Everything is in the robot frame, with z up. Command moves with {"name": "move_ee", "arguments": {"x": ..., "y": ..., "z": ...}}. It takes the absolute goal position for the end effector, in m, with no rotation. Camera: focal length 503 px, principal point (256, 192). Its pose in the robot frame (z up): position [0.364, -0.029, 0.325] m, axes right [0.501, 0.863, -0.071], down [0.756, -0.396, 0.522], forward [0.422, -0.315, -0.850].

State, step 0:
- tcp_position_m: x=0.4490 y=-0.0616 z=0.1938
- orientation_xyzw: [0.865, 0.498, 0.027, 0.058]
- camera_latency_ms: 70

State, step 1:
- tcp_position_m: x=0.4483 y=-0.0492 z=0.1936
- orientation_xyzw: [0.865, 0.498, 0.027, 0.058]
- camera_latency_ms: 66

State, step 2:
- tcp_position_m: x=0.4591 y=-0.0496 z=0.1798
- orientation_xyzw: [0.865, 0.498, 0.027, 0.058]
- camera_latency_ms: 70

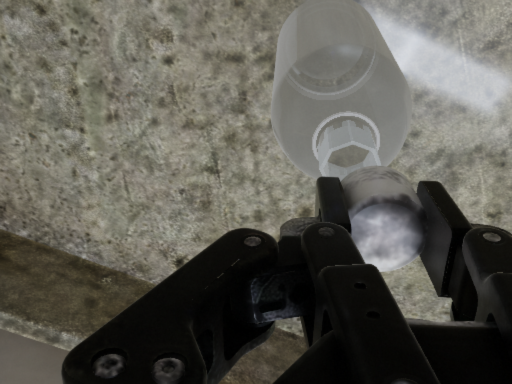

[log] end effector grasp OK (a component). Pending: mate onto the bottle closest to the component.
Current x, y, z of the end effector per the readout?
x=0.4591 y=-0.0496 z=0.1798

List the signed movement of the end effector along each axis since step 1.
x=0.0108 y=-0.0004 z=-0.0138

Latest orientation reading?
[0.865, 0.498, 0.027, 0.058]
